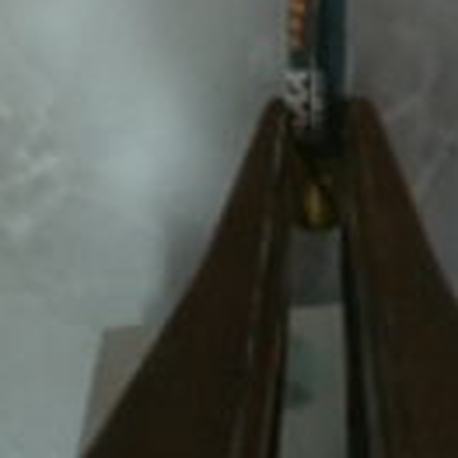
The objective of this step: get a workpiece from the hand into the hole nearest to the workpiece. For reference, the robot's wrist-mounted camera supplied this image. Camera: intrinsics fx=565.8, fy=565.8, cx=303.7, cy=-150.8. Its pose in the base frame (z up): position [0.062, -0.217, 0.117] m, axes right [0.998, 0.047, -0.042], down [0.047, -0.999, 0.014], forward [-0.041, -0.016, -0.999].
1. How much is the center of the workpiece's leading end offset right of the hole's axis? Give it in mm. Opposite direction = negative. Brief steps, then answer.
Leading end at [317, 216], hole at [287, 368]
Gap along the axis ≈ 27.0 mm
Pushed straight in, it lands at [313, 333]
Its miss has a component of 25.7 px right
Scale that way ≈ 5.8 px/mm
Offset = 25.7 / 5.8 = 4.4 mm
=> 4.4
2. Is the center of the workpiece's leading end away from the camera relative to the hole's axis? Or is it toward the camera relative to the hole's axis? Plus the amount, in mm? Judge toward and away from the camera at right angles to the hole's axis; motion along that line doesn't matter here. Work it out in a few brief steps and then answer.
Leading end at [317, 216], hole at [287, 368]
Gap along the axis ≈ 27.0 mm
Pushed straight in, it lands at [313, 333]
Its miss has a component of 35.5 px away from the camera
Scale that way ≈ 6.6 px/mm
Offset = 35.5 / 6.6 = 5.4 mm
=> 5.4 mm away
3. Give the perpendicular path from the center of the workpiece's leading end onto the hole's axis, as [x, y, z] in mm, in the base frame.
[-4.2, -1.6, 5.3]
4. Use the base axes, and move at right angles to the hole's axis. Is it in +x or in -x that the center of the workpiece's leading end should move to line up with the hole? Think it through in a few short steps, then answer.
Move right ≈ -4.4 mm, along [1.00, 0.03, -0.03]
Move away from the camera ≈ -5.4 mm, along [-0.04, 0.28, -0.96]
x: -4.4 × 1.0 + -5.4 × -0.04 = -4.2 mm
=> -x
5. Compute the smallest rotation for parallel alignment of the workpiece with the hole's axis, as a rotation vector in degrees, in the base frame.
[9, 1, -1]
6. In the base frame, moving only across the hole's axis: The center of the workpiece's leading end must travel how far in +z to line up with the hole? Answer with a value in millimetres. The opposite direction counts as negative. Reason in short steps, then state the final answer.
Move right ≈ -4.4 mm, along [1.00, 0.03, -0.03]
Move away from the camera ≈ -5.4 mm, along [-0.04, 0.28, -0.96]
z: -4.4 × -0.03 + -5.4 × -0.96 = 5.3 mm
=> 5.3
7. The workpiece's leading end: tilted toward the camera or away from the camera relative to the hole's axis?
toward
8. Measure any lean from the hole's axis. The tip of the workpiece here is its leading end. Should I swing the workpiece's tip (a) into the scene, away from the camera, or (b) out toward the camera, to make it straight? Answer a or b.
a
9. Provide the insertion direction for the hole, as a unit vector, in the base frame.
[0.02, -0.96, -0.28]
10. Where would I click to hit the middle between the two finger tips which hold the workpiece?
[317, 131]
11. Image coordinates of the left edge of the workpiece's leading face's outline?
[286, 216]
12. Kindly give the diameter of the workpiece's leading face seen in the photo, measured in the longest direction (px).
62
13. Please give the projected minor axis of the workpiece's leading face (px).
48
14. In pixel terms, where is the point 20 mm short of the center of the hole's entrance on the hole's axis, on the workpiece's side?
[288, 280]
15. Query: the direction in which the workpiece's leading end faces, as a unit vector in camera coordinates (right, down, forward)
[0.00, 0.99, 0.13]
